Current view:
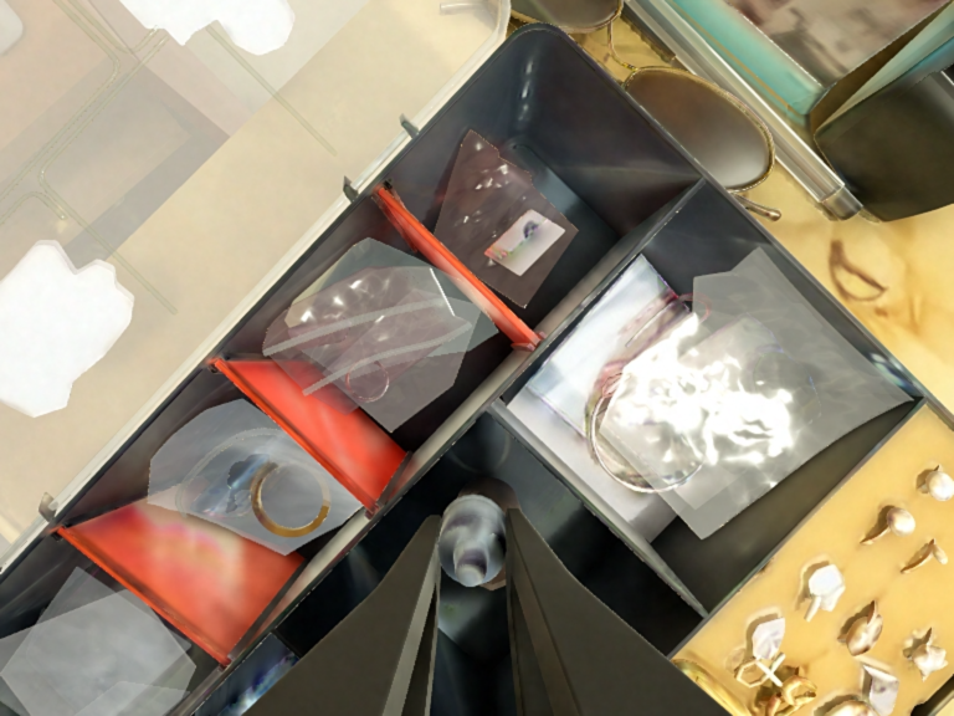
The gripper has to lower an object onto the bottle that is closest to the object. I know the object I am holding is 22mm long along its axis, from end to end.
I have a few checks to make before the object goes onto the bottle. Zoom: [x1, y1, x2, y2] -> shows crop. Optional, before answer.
[360, 410, 600, 650]
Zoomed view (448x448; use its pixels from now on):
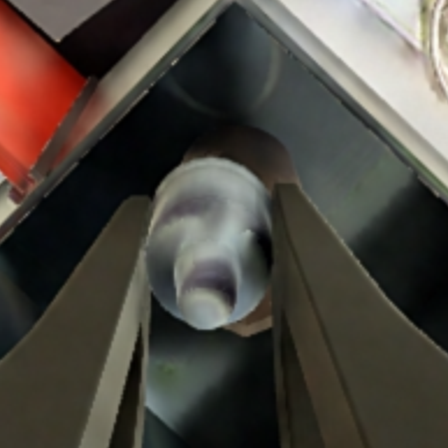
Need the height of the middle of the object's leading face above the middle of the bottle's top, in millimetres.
1 mm
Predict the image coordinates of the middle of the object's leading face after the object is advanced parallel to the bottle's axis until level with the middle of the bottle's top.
[213, 215]
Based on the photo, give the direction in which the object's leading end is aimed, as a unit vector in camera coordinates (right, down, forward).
[0.02, -0.04, 1.00]
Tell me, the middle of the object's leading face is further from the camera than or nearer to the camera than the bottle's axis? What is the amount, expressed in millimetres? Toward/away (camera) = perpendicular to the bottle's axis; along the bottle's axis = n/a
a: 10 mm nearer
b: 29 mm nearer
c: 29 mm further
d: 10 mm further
a
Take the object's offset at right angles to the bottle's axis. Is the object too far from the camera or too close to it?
Too close to the camera, by 10 mm.
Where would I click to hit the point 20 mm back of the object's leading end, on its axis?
[208, 296]
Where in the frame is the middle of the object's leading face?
[213, 218]
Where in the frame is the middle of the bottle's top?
[246, 289]
